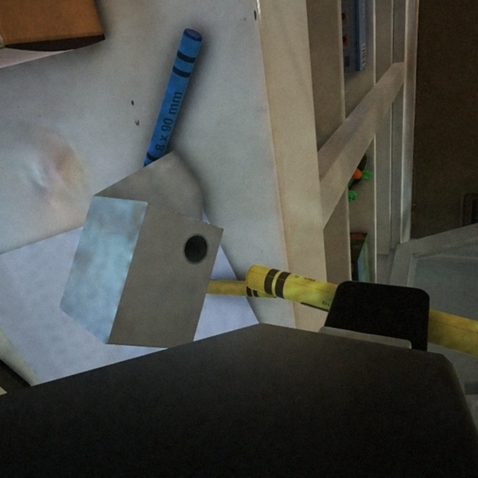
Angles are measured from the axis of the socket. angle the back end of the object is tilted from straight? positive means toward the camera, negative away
-13°
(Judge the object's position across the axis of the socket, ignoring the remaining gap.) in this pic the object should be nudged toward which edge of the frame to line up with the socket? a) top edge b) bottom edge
a
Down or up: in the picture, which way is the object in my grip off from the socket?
down
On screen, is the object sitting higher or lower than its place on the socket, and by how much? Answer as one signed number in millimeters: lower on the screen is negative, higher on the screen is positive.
-3.9 mm
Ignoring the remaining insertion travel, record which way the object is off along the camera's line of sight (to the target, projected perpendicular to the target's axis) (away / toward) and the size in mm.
Away, 11.7 mm
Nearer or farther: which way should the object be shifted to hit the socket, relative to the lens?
Nearer
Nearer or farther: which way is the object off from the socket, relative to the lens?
Farther
